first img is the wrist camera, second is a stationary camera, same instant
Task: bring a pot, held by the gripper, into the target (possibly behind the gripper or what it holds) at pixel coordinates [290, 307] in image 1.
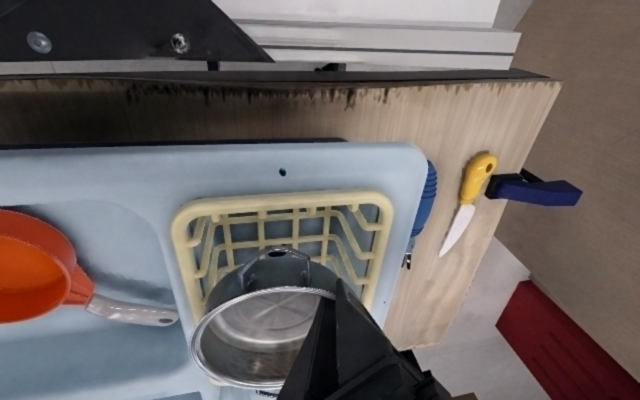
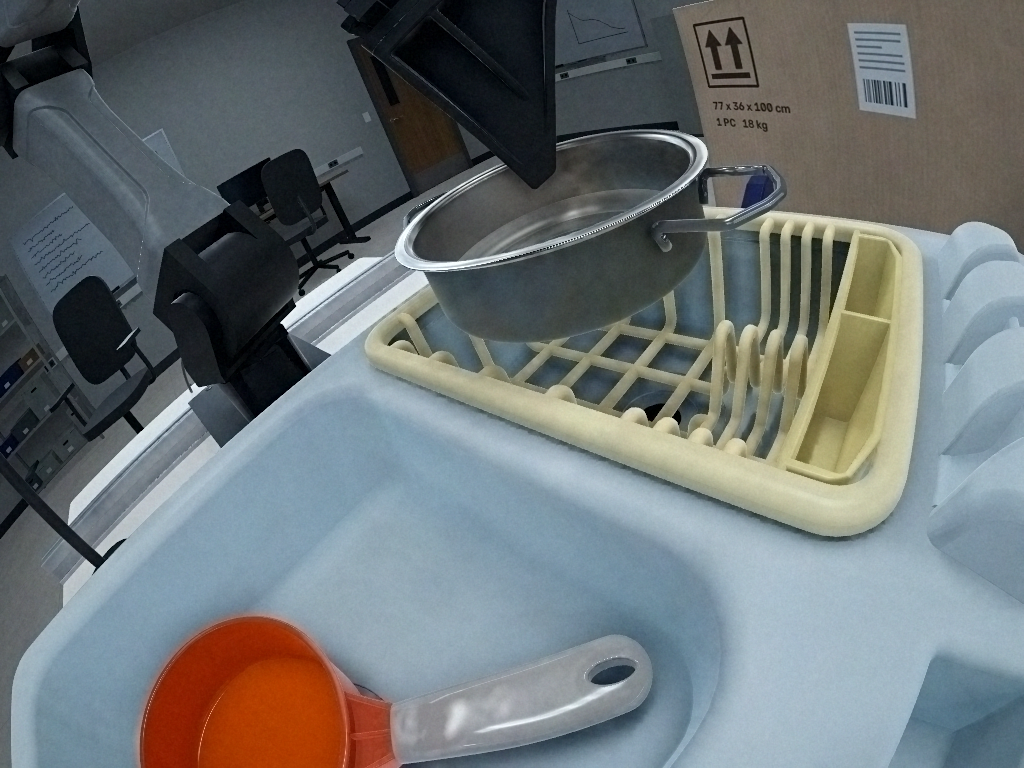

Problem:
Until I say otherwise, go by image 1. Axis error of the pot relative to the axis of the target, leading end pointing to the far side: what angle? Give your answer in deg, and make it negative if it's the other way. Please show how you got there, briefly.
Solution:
Leading end at (278, 303)
30 mm back along its center line: (280, 345)
If it were straight, that would be at (284, 344)
The difference has a component of 0.1 px to the near side
At about 0.97 px/mm, that's 0.1 / 0.97 = 0.1 mm
Its tail end leans asin(0.1 / 30) = 0° that way
So: 0
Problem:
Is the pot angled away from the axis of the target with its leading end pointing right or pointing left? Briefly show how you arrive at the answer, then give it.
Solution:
Leading end at (278, 303)
30 mm back along its center line: (280, 345)
If it were straight, that would be at (284, 344)
The difference has a component of 3.5 px left
At about 1.73 px/mm, that's 3.5 / 1.73 = 2.0 mm
Its tail end leans asin(2.0 / 30) = 4° that way, so its leading end points right
So: right
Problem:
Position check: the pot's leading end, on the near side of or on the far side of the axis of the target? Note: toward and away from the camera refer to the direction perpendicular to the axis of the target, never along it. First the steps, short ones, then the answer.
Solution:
Image 1: leading end at (278, 303), target at (290, 307)
Image 2: leading end at (573, 263), target at (633, 276)
Let g be the gap along the axis, d the offset away from image 1's camera, and s the offset to the right in image 1
s ≈ -7.2 mm
In image 1 it looks -4.0 mm out along the axis: 0.8 g + 0.61 d + 0.01 s = -4.0
In image 2 it looks 8.4 mm out along the axis: 0.89 g - 0.22 d + 0.39 s = 8.4
Solving: g = 8.3 mm, d = -17.3 mm
So: near side
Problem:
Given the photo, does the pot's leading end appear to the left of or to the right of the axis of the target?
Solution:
left
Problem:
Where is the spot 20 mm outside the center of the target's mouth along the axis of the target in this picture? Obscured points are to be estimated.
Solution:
(294, 331)
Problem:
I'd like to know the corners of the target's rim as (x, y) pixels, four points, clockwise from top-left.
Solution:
(179, 216), (389, 201), (354, 359), (217, 384)
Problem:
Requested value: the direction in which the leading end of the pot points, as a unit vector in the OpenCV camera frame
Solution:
[-0.15, -0.55, 0.82]
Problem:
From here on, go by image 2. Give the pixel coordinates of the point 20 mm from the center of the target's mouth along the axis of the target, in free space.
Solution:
(620, 221)
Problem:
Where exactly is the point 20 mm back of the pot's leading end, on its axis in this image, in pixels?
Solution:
(554, 210)
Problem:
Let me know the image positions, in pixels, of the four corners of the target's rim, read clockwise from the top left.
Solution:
(366, 338), (546, 210), (905, 232), (871, 500)
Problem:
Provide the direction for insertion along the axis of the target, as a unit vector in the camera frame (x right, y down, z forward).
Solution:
[0.32, 0.76, 0.57]
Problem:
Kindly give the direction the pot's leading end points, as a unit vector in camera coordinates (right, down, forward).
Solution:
[0.36, 0.71, 0.60]
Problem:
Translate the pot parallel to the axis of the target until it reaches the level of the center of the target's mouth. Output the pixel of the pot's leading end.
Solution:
(579, 284)
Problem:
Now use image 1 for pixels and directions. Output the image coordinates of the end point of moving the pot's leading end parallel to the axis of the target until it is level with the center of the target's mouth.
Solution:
(277, 293)
